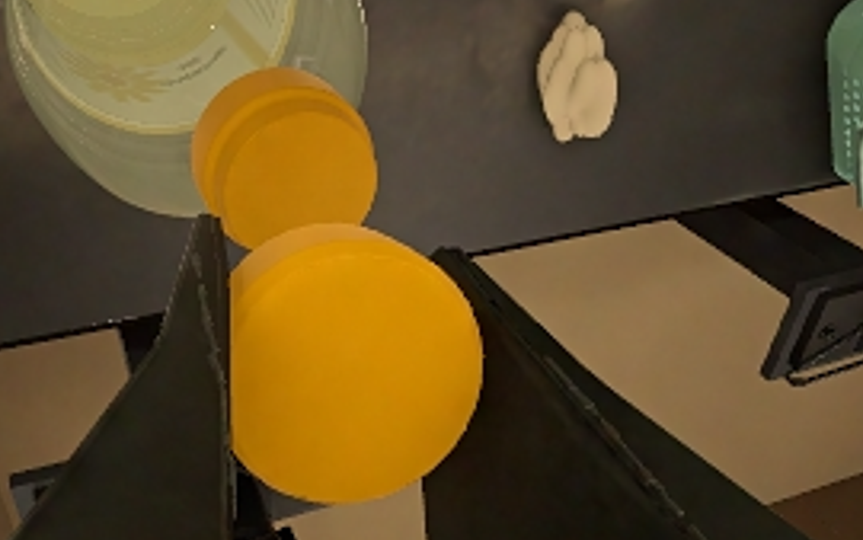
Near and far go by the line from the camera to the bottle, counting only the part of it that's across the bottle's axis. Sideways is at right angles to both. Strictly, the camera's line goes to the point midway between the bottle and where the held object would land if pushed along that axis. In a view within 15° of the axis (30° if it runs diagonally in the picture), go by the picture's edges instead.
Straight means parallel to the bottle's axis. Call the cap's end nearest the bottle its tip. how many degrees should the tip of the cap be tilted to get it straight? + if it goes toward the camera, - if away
+22°
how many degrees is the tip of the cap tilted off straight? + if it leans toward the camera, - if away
-22°
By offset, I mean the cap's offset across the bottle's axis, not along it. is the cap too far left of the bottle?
yes
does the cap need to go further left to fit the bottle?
no
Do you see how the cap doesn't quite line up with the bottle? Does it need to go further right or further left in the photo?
It needs to go further right.
